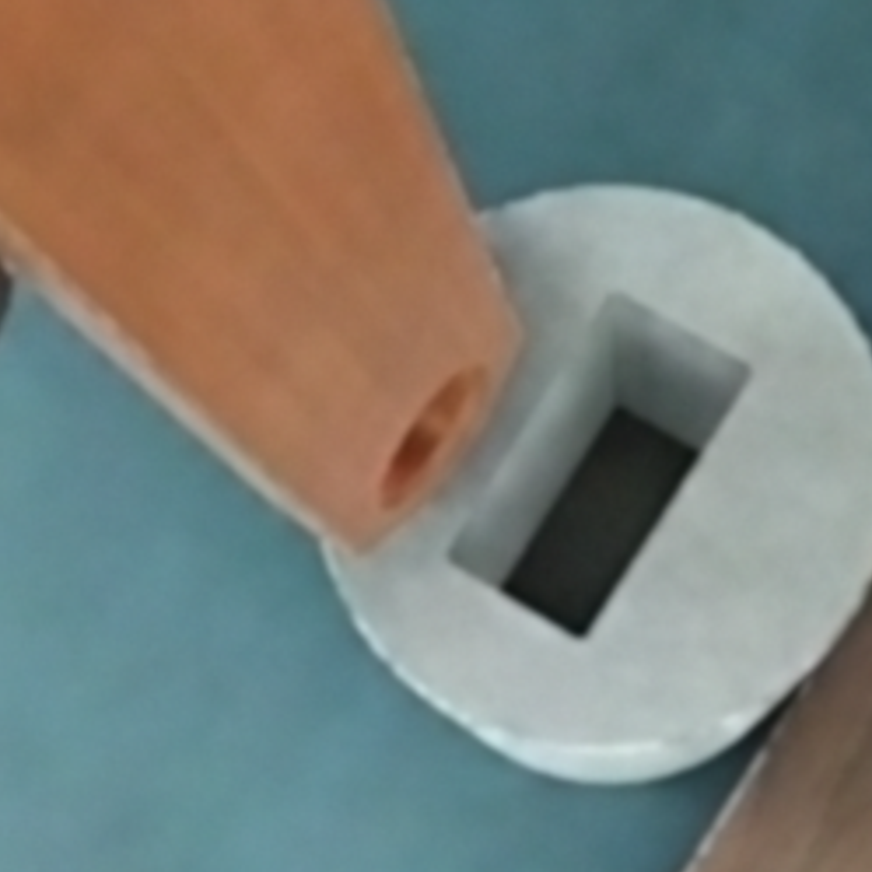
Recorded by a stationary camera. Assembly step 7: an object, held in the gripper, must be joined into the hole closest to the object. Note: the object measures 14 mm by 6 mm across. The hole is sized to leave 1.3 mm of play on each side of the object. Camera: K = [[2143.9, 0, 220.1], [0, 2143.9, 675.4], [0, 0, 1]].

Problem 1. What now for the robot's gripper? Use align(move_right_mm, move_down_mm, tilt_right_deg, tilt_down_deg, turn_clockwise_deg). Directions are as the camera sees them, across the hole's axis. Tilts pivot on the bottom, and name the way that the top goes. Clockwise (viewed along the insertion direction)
align(9.7, 1.8, 4, 3, -4)
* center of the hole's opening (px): (597, 464)
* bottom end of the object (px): (408, 436)
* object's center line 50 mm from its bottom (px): (129, 43)
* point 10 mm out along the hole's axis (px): (594, 428)
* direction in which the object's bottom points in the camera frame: [0.25, 0.13, 0.96]

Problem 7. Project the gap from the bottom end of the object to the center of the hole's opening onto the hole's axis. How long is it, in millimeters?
Can't tell exactly from nearly end-on: probably 0 to 2 mm. A side view would help.
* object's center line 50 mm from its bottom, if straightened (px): (235, 120)
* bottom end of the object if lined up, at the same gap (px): (597, 463)
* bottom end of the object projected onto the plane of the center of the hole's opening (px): (408, 437)
